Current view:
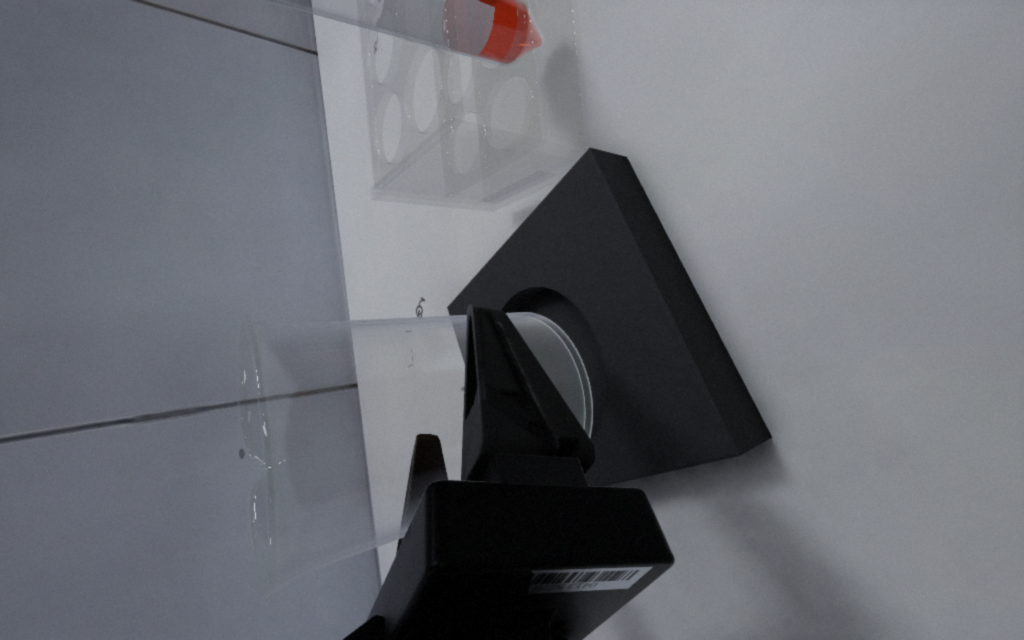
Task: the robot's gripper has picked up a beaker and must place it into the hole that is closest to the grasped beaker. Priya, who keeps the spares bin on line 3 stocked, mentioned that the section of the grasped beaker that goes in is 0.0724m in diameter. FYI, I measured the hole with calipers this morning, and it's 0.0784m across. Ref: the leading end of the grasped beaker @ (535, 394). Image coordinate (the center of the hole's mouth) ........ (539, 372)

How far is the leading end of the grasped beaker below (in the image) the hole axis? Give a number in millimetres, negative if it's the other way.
9
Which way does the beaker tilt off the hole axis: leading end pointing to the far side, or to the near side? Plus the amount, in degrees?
near side, 1°
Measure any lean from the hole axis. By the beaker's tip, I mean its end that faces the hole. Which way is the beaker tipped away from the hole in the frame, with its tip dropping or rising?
dropping
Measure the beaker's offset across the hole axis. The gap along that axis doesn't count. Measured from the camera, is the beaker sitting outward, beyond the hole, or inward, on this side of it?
Inward
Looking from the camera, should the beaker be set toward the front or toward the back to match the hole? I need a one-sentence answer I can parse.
It should be set toward the back.
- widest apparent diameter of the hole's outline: 173 px
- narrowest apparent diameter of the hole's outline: 112 px
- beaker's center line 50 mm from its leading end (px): (430, 415)
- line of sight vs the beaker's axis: 52°
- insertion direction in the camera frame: [0.79, -0.07, 0.61]
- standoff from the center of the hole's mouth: 8 mm
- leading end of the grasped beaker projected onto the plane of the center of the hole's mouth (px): (549, 390)
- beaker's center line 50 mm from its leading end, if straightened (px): (432, 418)
